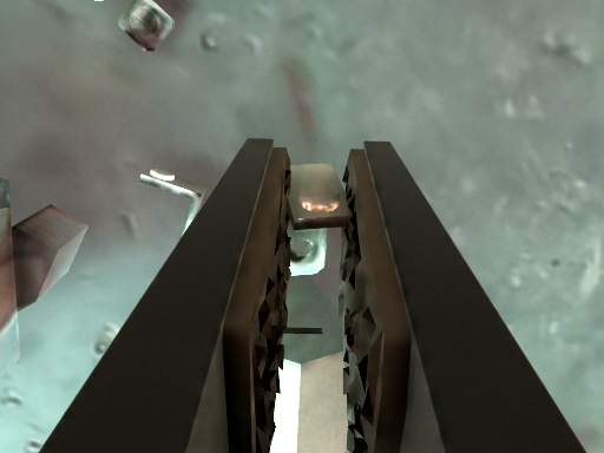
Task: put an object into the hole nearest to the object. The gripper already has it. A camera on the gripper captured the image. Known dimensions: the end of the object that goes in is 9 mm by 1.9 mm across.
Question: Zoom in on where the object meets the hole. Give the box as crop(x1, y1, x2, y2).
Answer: crop(150, 90, 430, 370)
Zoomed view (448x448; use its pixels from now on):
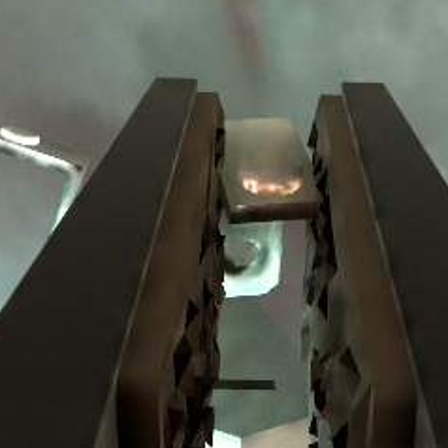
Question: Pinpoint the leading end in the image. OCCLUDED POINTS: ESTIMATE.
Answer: x=237, y=290
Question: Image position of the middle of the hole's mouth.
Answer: x=236, y=384
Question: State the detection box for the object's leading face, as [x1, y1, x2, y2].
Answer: [198, 281, 277, 299]
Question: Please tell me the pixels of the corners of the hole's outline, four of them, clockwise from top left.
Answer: x=198, y=378, x=274, y=380, x=276, y=390, x=198, y=388
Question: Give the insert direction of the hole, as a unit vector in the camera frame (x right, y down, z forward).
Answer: [-0.04, 0.96, 0.29]
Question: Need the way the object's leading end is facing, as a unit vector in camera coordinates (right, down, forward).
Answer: [-0.06, 0.80, 0.59]
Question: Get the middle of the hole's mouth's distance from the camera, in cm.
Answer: 10.4 cm
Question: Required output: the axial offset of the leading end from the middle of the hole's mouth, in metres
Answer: 0.014
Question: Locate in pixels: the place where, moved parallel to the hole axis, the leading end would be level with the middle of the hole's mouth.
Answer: x=232, y=397
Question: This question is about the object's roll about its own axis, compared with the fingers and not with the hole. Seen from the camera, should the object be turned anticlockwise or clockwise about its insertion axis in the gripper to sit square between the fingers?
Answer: Clockwise
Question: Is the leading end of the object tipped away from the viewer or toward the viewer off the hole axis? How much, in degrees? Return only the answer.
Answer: 20 degrees away
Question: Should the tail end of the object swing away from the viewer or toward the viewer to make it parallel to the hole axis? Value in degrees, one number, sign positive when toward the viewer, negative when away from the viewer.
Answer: -20
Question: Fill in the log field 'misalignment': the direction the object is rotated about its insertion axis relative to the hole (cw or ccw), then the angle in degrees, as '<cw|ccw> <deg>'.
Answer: ccw 9
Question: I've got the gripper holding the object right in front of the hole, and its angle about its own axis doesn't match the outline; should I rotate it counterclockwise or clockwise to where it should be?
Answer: Rotate it 9° clockwise.
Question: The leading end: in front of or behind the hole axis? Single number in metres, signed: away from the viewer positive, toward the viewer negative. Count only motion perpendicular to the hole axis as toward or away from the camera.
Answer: -0.003
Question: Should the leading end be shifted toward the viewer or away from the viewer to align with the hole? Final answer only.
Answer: away
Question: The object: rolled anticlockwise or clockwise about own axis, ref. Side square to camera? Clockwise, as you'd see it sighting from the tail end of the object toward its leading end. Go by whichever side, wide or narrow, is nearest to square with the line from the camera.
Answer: anticlockwise
